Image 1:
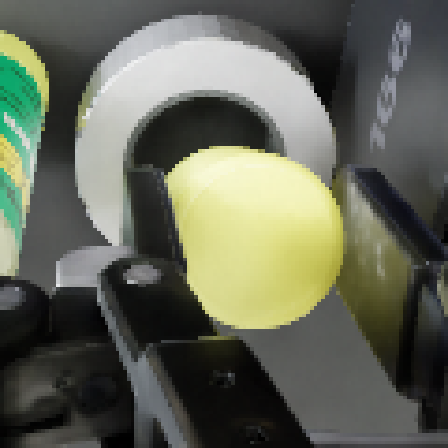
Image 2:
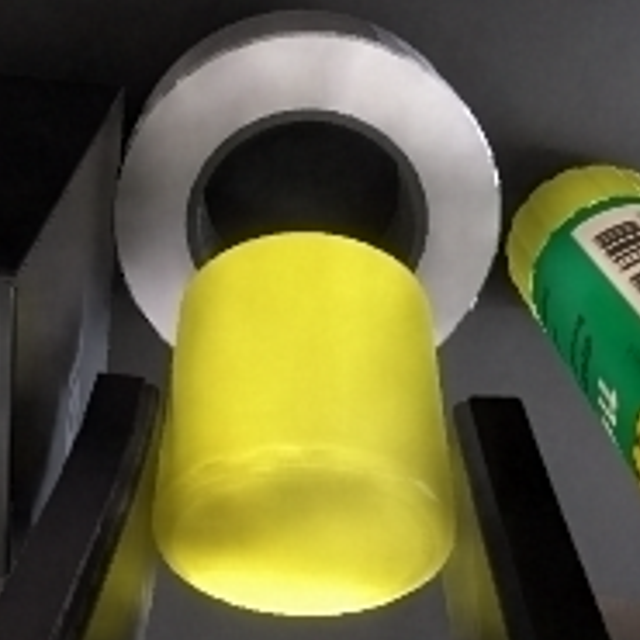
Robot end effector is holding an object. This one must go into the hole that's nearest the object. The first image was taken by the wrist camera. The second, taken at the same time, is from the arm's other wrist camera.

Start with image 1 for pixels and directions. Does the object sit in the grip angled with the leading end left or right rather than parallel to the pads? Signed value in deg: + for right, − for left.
0
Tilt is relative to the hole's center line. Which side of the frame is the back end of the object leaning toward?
Right
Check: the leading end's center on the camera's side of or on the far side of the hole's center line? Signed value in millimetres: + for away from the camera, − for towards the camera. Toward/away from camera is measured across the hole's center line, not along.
-0.3
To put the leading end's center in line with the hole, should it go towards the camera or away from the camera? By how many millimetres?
Away, 0.3 mm
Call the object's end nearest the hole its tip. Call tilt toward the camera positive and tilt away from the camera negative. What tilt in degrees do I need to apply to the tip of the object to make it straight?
+20°
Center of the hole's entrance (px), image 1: (204, 165)
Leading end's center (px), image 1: (227, 222)
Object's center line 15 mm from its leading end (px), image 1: (241, 232)
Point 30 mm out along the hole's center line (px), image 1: (218, 225)
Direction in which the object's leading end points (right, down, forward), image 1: [0.03, -0.04, 1.00]
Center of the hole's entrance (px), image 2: (307, 226)
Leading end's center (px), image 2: (304, 323)
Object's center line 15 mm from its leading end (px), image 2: (303, 426)
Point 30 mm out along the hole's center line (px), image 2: (319, 316)
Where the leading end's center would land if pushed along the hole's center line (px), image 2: (294, 231)
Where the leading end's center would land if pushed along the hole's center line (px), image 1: (212, 162)
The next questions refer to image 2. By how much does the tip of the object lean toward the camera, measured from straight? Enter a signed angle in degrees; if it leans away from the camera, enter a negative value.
21°
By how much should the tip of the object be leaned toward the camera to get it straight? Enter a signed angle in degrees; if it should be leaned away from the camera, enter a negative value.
-21°
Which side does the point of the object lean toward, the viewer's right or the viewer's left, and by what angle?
The viewer's right, 5°
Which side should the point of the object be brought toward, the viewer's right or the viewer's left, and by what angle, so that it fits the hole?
The viewer's left, 5°
